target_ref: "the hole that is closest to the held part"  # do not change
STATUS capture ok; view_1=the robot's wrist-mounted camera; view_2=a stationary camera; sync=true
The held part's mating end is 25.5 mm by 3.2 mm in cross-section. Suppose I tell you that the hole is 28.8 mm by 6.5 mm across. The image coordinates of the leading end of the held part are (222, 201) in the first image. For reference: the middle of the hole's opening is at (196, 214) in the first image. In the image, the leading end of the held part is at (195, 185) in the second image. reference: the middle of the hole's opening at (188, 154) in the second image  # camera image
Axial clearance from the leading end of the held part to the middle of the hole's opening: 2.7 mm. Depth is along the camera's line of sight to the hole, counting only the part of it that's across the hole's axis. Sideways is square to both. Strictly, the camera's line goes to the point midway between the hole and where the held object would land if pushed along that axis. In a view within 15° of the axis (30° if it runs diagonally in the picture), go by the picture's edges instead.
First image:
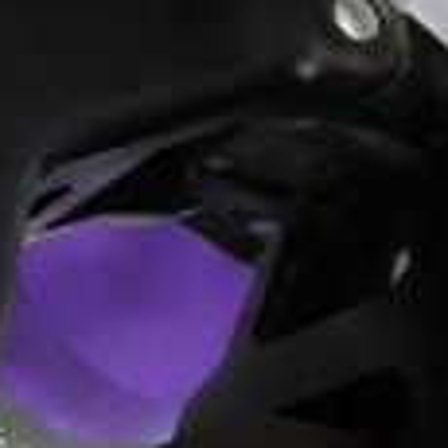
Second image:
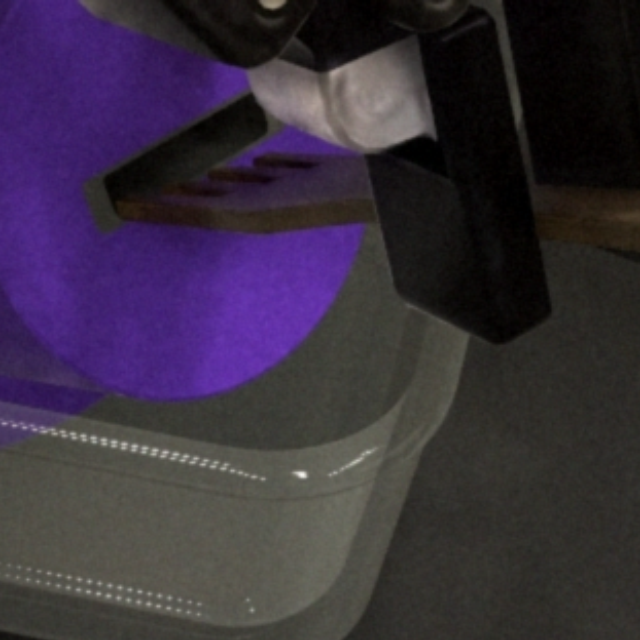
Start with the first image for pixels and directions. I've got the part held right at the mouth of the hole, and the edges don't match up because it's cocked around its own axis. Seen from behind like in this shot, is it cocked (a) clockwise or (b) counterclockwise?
a
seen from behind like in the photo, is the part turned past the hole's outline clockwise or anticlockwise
clockwise
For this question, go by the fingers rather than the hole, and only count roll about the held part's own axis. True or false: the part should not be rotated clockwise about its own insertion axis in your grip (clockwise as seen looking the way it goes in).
True
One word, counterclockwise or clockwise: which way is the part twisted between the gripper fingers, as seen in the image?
clockwise
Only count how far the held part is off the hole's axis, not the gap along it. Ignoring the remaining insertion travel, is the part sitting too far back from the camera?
Yes.
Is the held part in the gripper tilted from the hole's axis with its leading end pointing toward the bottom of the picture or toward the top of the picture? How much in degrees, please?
up, 11°
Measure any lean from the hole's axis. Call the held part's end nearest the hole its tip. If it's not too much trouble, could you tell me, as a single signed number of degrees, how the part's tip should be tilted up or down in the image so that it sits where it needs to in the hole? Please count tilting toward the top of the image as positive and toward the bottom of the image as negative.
-11°
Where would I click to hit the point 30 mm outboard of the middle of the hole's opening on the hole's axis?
(276, 147)
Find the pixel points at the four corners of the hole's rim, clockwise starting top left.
(135, 154), (272, 243), (259, 272), (118, 182)
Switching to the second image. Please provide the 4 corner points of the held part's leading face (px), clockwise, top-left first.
(113, 199), (270, 151), (275, 172), (118, 221)
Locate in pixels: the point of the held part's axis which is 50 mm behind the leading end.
(375, 199)
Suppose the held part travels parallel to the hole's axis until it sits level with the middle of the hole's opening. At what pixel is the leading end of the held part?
(184, 184)
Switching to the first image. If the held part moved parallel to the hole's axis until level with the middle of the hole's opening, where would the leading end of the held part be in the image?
(216, 206)
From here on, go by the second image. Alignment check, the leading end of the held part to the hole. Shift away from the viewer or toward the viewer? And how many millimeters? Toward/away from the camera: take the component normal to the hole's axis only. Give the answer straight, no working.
away, 0.5 mm
